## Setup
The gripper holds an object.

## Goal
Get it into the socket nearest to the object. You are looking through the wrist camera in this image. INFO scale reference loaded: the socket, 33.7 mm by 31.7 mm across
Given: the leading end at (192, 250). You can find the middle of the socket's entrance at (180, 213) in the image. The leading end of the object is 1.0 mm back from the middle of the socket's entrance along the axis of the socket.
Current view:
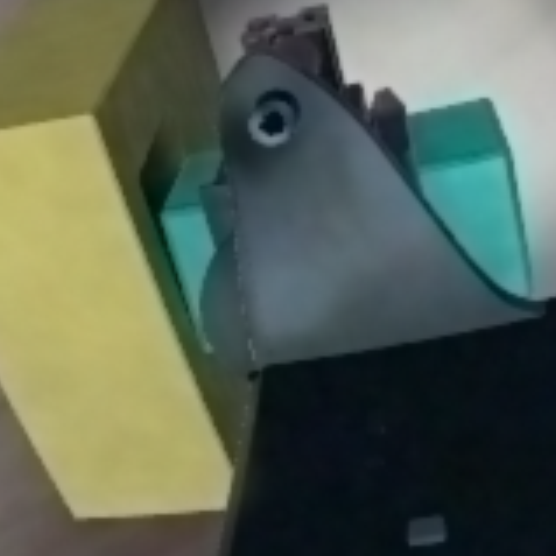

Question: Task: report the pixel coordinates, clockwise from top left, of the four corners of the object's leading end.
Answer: (185, 152), (222, 282), (201, 355), (156, 212)

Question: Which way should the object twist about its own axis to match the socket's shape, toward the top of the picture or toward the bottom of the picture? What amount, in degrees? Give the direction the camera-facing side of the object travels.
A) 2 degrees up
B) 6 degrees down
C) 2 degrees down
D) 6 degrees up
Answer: B

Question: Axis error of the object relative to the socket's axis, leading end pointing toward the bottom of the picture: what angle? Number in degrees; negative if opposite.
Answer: -1

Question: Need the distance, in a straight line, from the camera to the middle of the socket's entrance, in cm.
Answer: 17.9 cm

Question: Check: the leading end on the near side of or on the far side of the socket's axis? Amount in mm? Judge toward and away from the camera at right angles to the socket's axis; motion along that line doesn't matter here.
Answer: Unclear from this view: probably between 8 mm to the near side and 3 mm to the far side. A closer look or another angle would help.

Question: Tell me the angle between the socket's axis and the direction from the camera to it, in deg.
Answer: 74

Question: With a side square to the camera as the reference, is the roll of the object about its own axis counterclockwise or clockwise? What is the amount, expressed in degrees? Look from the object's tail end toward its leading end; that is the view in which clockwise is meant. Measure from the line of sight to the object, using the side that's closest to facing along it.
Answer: 26 degrees counterclockwise

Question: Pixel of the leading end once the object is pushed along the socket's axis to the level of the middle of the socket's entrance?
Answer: (187, 251)
